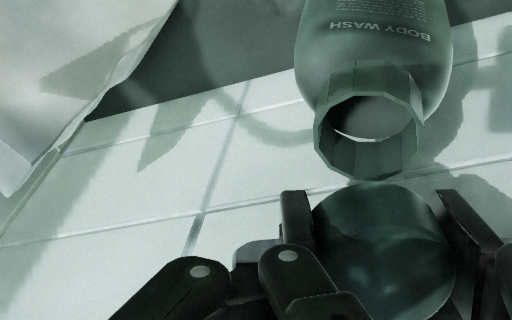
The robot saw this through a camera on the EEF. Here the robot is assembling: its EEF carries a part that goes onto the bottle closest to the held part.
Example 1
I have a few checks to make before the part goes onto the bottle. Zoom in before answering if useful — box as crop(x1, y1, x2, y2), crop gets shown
crop(212, 20, 512, 320)
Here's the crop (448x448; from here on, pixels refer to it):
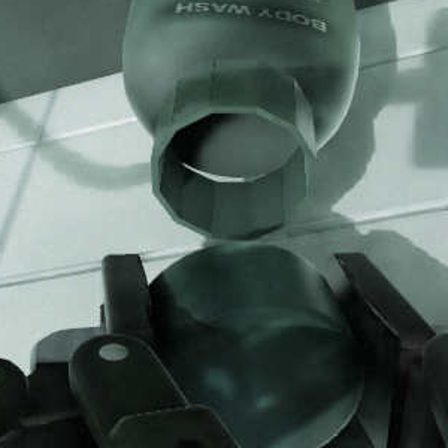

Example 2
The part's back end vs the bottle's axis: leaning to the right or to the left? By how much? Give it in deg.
11° right

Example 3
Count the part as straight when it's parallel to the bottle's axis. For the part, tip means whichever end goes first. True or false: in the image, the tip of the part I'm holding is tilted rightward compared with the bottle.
False

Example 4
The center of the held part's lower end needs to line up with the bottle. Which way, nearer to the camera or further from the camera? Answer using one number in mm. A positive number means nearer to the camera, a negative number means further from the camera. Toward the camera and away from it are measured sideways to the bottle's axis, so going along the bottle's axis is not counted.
17.9

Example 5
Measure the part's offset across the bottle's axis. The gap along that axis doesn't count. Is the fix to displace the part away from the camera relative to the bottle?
No

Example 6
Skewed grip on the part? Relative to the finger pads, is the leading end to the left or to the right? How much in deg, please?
0°

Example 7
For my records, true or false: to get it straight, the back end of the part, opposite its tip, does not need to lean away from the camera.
False

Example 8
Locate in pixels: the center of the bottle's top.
(232, 176)

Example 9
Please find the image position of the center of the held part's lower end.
(233, 317)

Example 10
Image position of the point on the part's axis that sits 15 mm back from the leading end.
(248, 366)

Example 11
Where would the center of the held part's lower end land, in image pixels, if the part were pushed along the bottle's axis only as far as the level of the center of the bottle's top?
(234, 246)

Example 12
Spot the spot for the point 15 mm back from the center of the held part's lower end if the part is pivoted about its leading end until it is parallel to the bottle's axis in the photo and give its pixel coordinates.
(231, 376)
